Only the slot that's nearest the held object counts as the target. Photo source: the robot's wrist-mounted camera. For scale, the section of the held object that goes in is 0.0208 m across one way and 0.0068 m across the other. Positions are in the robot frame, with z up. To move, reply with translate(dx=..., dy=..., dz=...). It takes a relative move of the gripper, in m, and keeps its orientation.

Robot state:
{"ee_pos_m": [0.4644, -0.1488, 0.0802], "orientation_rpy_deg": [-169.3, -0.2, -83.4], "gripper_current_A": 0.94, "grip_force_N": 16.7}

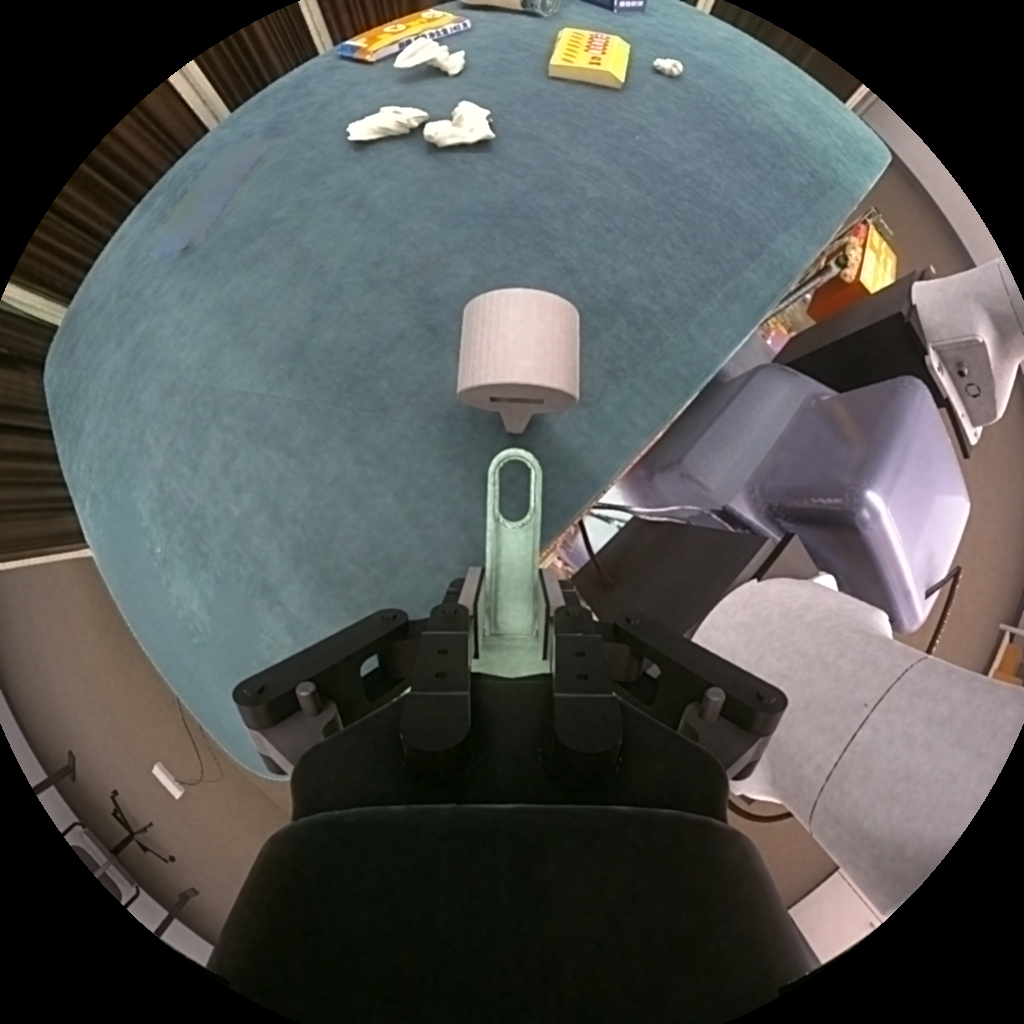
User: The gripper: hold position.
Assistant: translate(dx=0.0000, dy=0.0000, dz=0.0000)
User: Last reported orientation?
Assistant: [-169.3, -0.2, -83.4]
